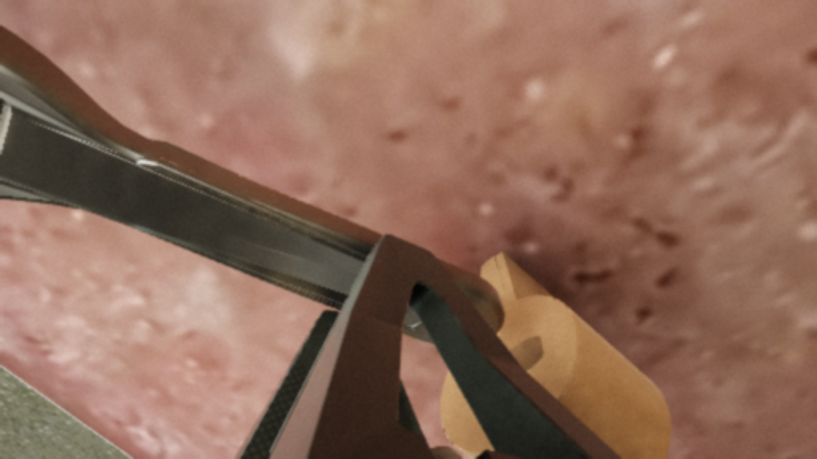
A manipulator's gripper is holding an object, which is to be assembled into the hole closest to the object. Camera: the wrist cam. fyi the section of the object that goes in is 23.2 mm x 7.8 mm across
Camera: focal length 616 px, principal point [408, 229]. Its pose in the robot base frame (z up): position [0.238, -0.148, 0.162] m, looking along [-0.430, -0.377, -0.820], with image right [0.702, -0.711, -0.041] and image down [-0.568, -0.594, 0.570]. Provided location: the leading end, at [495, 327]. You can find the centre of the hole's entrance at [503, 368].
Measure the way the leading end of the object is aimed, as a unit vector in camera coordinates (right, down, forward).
[0.83, 0.38, 0.42]

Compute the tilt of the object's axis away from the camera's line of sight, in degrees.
54.4°

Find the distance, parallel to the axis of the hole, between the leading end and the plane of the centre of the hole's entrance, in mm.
9 mm

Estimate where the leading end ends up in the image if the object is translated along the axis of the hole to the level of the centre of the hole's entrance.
[517, 345]

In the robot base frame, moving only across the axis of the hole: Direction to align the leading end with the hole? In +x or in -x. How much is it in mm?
-x, 5 mm

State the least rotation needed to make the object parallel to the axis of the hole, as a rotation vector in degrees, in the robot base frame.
[-9, 0, -11]

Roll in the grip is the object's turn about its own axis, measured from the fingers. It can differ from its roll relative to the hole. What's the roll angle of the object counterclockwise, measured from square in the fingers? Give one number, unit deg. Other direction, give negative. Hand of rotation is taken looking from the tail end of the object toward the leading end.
-1.7

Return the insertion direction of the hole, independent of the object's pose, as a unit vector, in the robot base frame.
[0.00, -1.00, 0.00]

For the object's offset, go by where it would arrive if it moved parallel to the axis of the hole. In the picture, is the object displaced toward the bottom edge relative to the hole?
No

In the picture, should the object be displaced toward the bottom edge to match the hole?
Yes

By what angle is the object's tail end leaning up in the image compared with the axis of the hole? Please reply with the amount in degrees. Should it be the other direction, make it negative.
-13.9

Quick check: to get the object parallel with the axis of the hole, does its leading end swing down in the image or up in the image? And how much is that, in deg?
down, 13.9°

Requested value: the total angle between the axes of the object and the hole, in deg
14.1°
